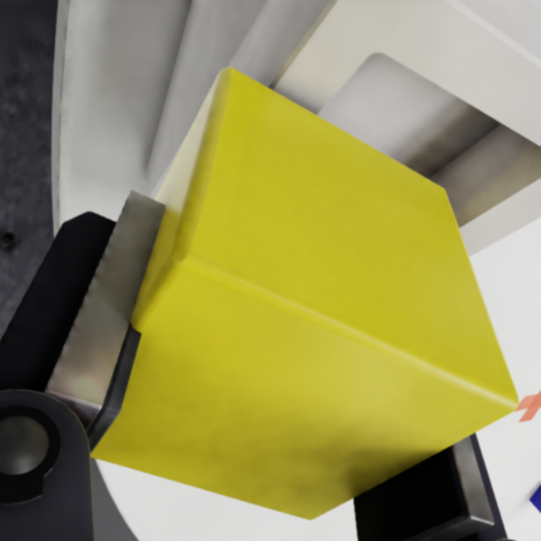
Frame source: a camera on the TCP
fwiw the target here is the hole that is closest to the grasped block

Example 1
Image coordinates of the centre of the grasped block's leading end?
[275, 222]
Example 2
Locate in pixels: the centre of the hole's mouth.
[386, 188]
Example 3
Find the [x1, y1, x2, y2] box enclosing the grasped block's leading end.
[127, 59, 448, 325]
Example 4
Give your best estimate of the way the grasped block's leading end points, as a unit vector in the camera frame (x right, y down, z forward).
[0.04, -0.71, 0.71]
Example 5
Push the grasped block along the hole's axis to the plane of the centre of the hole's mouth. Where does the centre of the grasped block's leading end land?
[276, 187]
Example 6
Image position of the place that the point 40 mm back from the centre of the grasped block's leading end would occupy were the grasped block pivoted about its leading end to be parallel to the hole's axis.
[272, 408]
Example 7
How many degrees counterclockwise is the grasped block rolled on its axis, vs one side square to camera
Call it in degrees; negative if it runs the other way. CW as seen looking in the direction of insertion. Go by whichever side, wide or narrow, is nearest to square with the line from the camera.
-29
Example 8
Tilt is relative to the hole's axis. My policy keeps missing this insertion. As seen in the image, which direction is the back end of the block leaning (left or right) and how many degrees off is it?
Right, 2 degrees
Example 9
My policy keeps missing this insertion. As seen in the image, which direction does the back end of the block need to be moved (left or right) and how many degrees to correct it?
Left, 2 degrees
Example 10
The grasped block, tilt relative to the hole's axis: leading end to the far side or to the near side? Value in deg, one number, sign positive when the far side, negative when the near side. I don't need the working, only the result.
+15
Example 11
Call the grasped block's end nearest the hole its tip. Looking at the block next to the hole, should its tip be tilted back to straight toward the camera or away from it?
Its tip should be tilted back toward the camera.
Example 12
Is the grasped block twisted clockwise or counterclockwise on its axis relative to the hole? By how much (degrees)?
Counterclockwise, 1 degree
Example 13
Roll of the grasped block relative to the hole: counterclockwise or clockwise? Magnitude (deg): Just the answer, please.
Counterclockwise, 1 degree
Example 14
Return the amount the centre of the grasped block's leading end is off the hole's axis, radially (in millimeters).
24.3 mm
